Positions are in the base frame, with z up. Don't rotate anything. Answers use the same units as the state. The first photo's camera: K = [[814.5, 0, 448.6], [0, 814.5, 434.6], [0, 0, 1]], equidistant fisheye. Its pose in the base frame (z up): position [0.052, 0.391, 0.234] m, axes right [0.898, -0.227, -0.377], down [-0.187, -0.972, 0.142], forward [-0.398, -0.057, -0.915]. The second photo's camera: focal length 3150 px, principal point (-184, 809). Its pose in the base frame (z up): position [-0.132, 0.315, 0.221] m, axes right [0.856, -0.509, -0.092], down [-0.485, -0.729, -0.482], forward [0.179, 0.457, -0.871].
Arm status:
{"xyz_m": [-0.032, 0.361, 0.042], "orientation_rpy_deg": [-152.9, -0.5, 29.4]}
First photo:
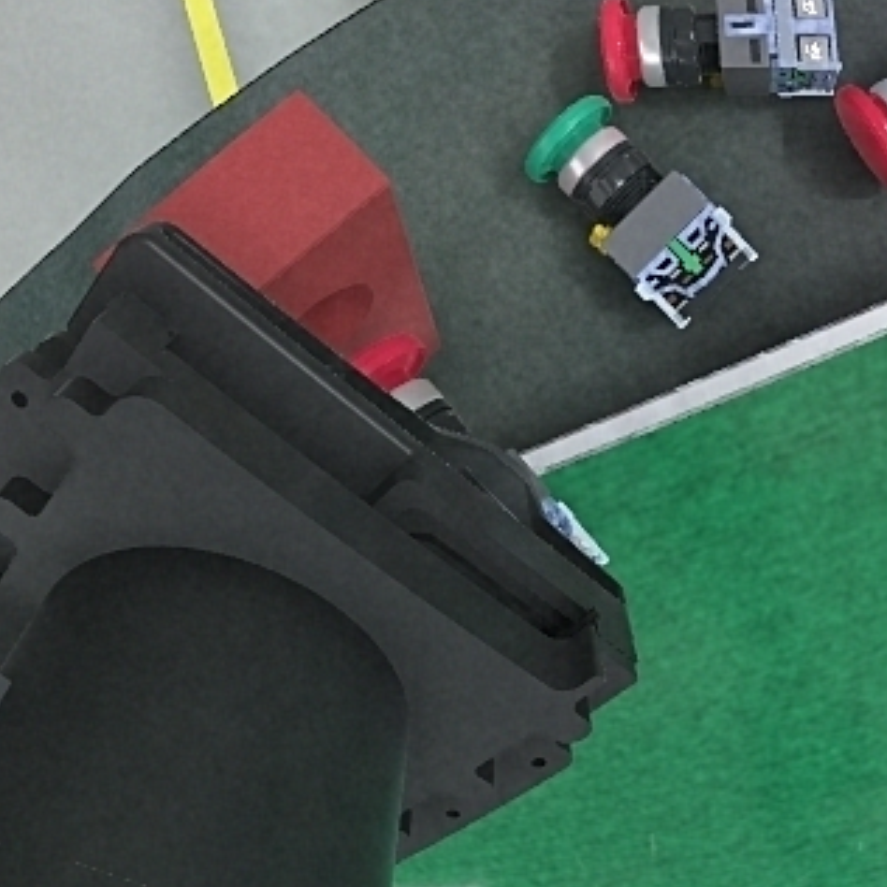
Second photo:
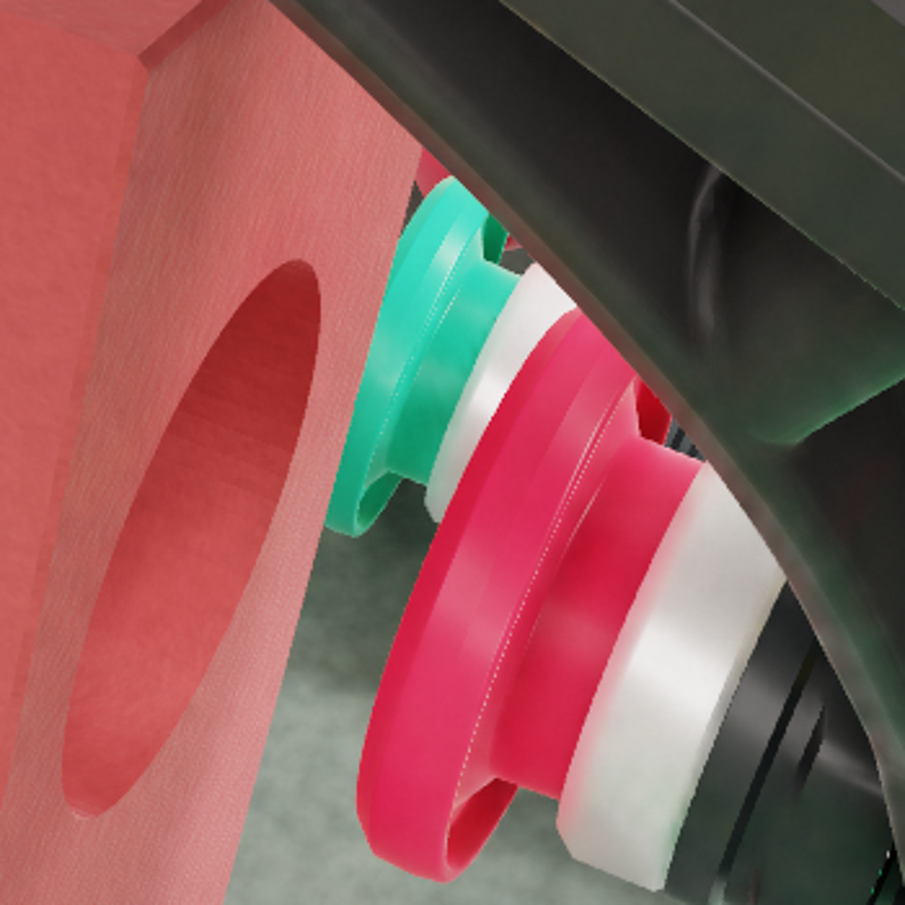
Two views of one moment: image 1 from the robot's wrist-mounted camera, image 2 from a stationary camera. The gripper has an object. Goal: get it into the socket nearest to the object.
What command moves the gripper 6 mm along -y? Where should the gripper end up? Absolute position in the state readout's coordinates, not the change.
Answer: [-0.032, 0.355, 0.042]
